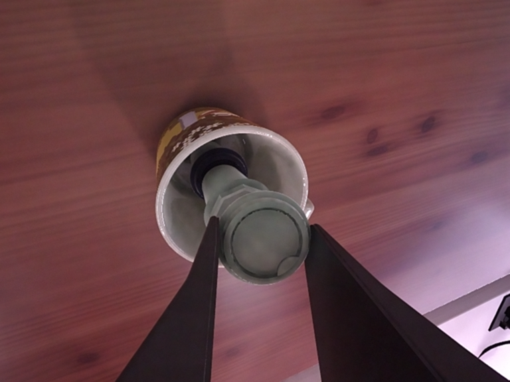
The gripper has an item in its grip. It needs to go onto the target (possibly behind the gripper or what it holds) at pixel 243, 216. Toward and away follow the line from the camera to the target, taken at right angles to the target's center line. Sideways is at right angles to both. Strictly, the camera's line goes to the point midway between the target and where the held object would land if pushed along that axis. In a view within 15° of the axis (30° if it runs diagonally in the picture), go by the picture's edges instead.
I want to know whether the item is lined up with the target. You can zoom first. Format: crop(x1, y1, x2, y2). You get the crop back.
crop(150, 110, 330, 290)
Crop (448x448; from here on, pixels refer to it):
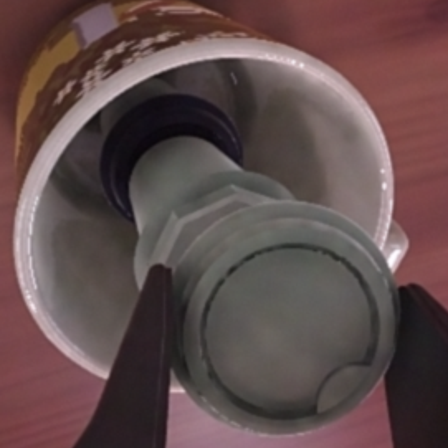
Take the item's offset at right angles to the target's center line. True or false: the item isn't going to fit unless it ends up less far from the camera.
False
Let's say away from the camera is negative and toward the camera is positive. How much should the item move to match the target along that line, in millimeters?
-8.5 mm
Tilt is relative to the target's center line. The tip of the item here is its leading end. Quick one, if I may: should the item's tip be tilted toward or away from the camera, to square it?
Toward
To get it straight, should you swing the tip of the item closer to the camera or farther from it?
closer
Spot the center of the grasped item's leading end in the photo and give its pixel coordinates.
(282, 318)
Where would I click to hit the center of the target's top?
(231, 265)
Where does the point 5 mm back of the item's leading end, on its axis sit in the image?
(288, 328)
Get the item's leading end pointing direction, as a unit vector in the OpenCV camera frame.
[-0.15, -0.15, 0.98]
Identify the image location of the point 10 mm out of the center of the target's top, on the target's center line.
(249, 293)
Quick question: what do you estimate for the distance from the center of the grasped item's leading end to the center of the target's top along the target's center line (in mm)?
29.7 mm
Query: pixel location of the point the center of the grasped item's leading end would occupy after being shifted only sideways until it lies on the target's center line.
(291, 360)
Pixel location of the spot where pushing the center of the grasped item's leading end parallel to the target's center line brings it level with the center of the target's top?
(222, 227)
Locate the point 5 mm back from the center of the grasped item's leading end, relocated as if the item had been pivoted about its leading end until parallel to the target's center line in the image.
(295, 337)
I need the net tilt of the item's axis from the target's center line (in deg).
22°
